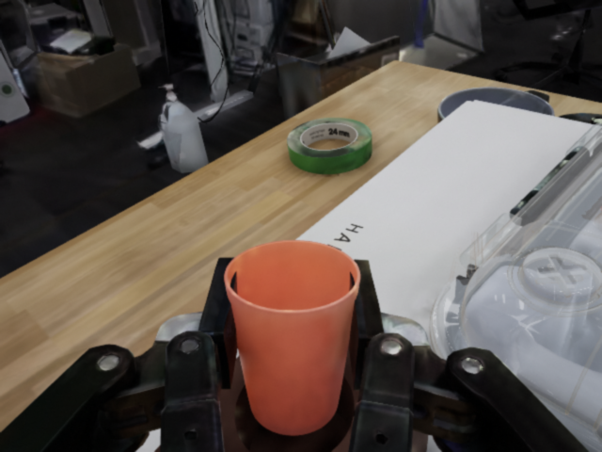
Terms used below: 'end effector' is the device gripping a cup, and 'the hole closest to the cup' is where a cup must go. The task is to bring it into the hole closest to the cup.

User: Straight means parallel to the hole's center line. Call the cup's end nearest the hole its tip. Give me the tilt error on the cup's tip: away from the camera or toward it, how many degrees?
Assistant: Toward the camera, 11°
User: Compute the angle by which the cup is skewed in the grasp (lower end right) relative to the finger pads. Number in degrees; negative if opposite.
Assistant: +1
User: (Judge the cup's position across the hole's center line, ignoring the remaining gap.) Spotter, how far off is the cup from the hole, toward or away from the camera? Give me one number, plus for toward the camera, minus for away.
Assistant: +0.8 mm
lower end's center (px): (294, 402)
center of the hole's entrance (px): (294, 406)
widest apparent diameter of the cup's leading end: 87 px
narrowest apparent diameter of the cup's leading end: 66 px
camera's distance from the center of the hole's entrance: 18.6 cm
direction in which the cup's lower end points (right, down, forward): [0.01, 0.90, 0.43]
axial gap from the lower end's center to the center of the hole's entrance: 3.5 mm
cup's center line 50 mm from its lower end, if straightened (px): (276, 300)
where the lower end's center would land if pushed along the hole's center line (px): (295, 408)
